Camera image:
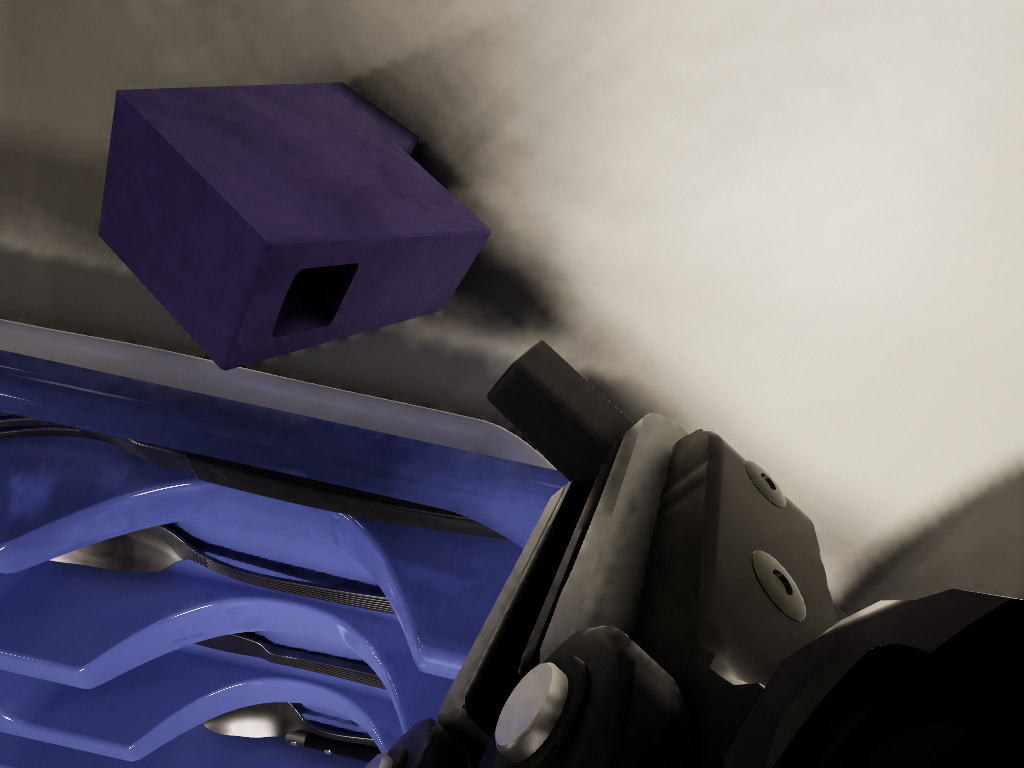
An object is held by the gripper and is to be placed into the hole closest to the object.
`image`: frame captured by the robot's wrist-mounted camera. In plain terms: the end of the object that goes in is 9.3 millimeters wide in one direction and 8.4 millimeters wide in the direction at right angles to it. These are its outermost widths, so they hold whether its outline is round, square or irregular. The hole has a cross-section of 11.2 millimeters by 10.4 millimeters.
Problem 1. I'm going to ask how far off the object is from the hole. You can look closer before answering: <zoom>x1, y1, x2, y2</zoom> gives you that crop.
<zoom>130, 80, 570, 520</zoom>
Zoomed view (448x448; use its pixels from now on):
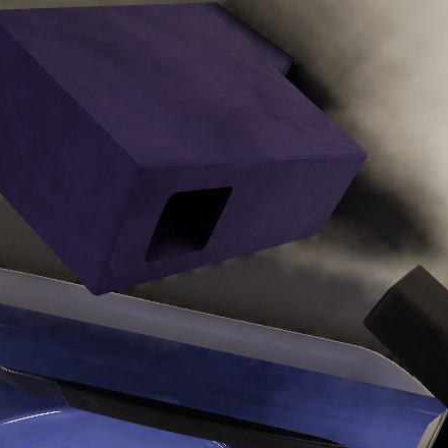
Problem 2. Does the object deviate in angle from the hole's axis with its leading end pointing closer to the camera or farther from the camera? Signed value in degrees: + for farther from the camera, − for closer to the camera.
-5
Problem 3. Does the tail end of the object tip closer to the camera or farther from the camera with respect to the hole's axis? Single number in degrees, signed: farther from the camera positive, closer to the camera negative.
+5
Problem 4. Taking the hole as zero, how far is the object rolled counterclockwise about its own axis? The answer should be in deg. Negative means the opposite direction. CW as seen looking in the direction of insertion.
+9
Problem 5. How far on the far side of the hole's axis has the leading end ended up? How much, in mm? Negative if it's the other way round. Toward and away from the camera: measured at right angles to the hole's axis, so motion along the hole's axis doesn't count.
+6.8
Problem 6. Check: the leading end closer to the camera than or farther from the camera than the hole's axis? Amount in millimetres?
6.8 mm farther
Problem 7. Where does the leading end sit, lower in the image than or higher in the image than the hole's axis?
higher
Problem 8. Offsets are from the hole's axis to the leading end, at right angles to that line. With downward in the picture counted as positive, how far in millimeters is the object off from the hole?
-12.0 mm
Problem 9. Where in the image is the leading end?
[389, 292]
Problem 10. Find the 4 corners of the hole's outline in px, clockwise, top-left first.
[169, 193], [234, 186], [204, 249], [140, 264]
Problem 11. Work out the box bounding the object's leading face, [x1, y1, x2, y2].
[359, 261, 420, 324]
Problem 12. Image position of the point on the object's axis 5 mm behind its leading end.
[416, 318]
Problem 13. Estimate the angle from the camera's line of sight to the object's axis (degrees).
85
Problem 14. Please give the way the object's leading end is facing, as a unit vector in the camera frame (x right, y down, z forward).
[-0.72, -0.69, 0.07]
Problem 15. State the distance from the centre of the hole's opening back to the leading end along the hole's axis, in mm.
23.5
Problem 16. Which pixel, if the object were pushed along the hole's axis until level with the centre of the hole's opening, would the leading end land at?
[272, 180]
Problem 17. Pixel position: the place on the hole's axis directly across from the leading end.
[316, 353]
